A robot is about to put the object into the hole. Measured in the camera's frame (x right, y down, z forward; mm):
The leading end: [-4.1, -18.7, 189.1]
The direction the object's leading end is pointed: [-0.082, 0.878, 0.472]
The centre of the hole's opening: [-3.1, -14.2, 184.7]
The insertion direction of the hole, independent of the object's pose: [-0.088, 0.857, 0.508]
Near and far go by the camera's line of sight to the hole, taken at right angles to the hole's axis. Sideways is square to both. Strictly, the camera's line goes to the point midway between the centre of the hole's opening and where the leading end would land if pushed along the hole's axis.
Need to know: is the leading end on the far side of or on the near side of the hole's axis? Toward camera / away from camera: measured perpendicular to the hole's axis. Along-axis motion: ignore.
far side

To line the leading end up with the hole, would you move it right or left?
right

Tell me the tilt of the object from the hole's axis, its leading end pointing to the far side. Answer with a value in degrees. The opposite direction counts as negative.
-2
